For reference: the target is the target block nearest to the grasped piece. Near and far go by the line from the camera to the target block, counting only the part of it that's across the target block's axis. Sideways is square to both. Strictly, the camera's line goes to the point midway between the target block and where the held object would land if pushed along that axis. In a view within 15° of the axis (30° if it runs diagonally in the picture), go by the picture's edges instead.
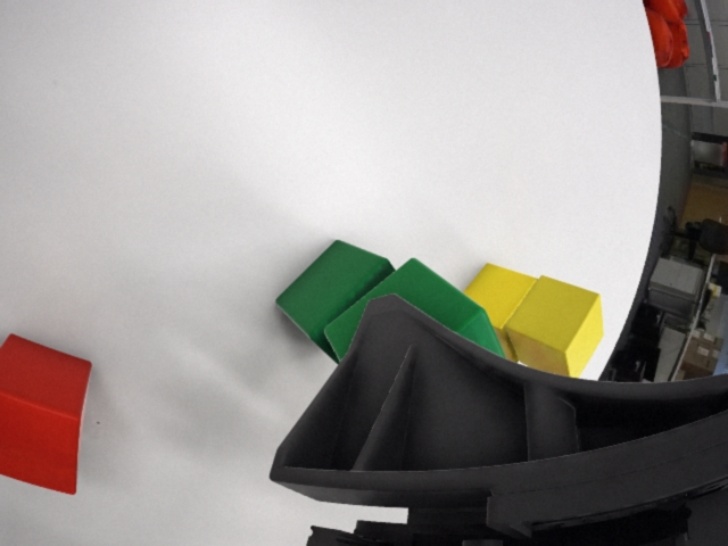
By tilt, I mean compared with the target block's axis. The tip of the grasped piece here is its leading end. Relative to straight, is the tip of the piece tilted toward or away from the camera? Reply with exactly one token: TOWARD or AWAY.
AWAY
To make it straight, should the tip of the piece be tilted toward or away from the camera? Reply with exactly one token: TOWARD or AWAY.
TOWARD
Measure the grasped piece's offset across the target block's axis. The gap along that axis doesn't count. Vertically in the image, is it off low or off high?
High
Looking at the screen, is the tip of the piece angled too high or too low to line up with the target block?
Too high
